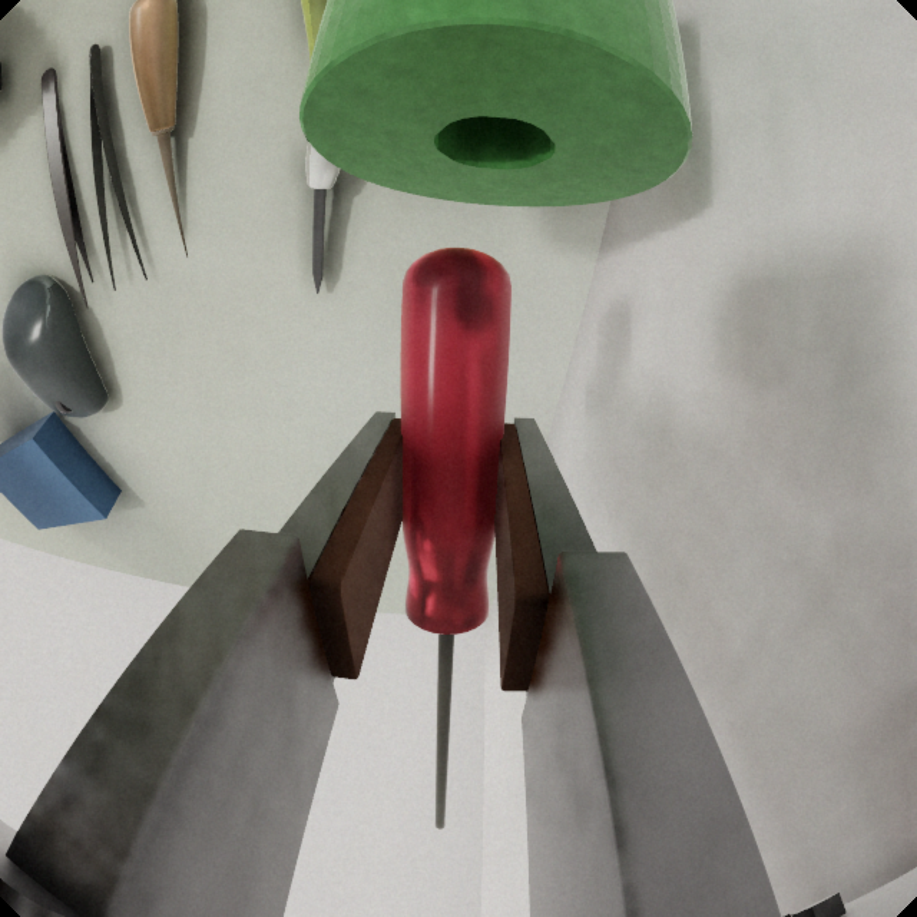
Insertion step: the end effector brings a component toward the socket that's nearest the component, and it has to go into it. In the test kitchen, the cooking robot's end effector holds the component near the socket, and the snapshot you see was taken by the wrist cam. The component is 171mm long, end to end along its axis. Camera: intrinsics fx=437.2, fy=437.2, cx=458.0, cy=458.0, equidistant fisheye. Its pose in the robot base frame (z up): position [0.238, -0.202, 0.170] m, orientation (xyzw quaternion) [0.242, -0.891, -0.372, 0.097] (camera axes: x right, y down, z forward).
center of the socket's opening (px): (494, 145)
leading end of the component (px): (458, 249)
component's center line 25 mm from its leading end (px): (452, 398)
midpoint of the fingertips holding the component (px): (453, 456)
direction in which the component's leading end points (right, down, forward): [0.04, -0.96, -0.28]
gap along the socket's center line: 0.0210 m
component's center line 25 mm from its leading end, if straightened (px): (448, 398)
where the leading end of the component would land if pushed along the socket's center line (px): (467, 138)
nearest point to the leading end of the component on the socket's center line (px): (487, 253)
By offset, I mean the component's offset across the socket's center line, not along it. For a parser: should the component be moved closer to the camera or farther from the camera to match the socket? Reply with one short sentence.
It should be moved farther from the camera.
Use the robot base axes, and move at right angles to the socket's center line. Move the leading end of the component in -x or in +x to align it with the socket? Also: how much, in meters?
0.0048 m -x
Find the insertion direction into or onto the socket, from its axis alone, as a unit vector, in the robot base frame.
[0.37, -0.77, -0.53]
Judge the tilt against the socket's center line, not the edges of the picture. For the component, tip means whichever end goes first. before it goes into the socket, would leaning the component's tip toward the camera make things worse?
yes
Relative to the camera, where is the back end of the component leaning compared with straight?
Away from the camera
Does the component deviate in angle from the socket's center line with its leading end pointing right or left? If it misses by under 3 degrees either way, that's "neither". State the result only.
neither
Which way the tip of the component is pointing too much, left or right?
It points too much to the left.
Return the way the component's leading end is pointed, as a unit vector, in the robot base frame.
[0.41, -0.78, -0.48]
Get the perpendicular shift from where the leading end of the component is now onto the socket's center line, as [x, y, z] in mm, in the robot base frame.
[-4.8, -1.3, -1.5]
